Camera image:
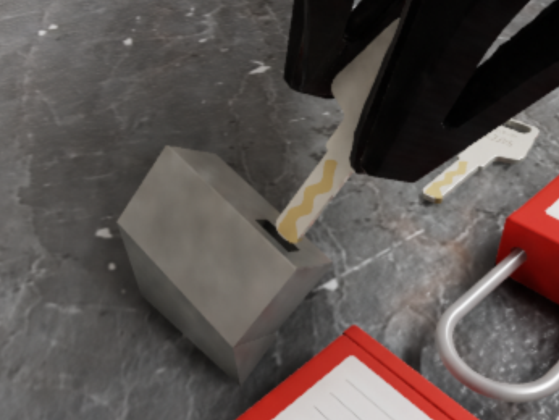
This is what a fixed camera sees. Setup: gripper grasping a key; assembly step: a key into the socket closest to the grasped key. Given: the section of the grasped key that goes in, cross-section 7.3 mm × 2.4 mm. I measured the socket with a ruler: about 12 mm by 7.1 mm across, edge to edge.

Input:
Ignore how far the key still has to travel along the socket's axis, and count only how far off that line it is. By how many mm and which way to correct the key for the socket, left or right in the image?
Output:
1.6 mm left
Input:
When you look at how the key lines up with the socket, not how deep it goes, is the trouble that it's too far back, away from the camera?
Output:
No
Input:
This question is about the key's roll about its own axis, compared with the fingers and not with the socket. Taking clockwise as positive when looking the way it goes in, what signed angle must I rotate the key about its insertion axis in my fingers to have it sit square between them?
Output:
19°
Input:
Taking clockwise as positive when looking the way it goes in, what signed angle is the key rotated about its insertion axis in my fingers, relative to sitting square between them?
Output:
-19°
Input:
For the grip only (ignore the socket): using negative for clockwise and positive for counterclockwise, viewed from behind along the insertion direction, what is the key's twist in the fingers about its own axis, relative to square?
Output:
19°
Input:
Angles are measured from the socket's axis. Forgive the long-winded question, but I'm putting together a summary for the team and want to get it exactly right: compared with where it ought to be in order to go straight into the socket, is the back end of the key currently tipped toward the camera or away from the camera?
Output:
Toward
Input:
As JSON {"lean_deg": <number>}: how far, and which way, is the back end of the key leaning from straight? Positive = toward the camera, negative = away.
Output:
{"lean_deg": 8}
